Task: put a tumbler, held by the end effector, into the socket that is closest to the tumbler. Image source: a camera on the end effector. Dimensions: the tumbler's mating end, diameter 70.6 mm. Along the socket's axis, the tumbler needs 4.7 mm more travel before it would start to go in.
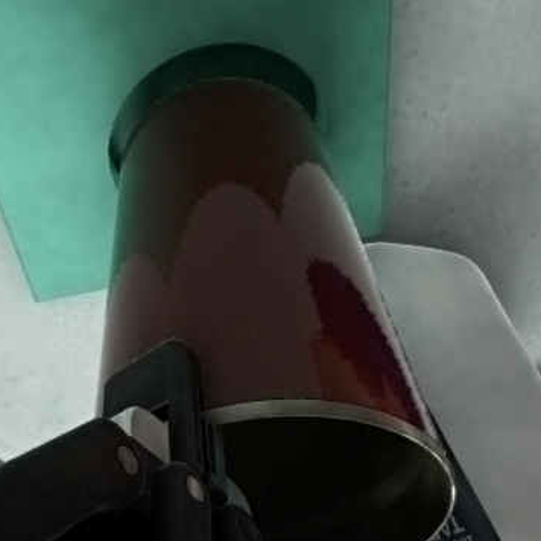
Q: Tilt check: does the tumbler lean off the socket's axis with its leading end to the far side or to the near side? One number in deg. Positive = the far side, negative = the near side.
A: -1.5

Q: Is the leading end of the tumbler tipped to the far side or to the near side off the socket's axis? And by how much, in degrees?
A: Near side, 1.5 degrees

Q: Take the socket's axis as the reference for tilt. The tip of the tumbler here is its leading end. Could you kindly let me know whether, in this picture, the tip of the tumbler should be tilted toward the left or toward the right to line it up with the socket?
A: The tip should be tilted toward the left.

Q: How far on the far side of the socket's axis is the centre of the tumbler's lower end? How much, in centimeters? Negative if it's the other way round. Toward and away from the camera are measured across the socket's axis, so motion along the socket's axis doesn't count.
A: +0.33

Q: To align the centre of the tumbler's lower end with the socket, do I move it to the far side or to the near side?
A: Near side

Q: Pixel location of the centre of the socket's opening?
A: (217, 149)

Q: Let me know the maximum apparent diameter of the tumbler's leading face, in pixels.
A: 199 px

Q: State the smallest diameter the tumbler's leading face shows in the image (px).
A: 162 px

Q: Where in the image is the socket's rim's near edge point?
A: (190, 49)

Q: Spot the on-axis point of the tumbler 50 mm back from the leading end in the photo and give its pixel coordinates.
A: (232, 263)

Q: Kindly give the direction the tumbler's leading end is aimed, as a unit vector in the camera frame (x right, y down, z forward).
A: [-0.02, -0.77, 0.63]

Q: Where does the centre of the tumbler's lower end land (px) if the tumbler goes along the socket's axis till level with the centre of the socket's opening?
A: (217, 157)

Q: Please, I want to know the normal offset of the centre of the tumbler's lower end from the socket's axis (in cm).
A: 0.34 cm
